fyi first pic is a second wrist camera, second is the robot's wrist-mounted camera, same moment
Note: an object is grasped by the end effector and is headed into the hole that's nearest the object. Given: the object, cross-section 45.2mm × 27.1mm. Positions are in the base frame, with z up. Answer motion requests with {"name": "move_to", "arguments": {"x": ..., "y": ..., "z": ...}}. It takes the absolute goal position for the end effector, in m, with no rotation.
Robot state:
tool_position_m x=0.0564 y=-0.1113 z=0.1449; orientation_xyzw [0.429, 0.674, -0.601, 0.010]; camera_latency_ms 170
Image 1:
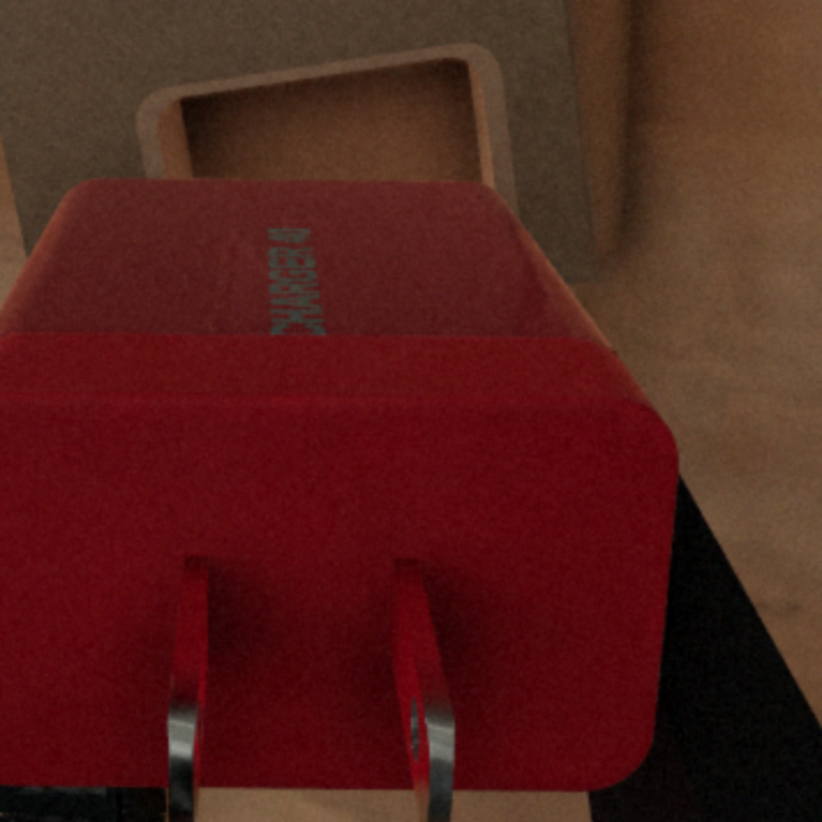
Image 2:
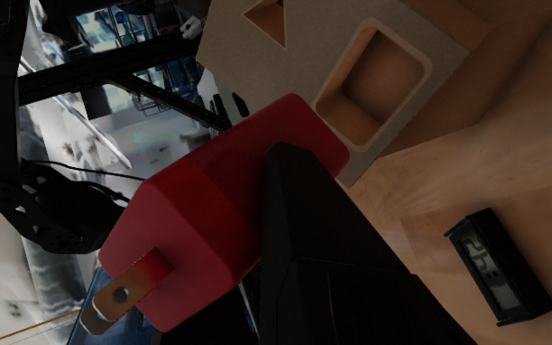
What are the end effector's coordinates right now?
x=0.0564 y=-0.1113 z=0.1449
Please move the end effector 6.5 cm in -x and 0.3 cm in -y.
{"name": "move_to", "arguments": {"x": -0.0086, "y": -0.1143, "z": 0.1449}}
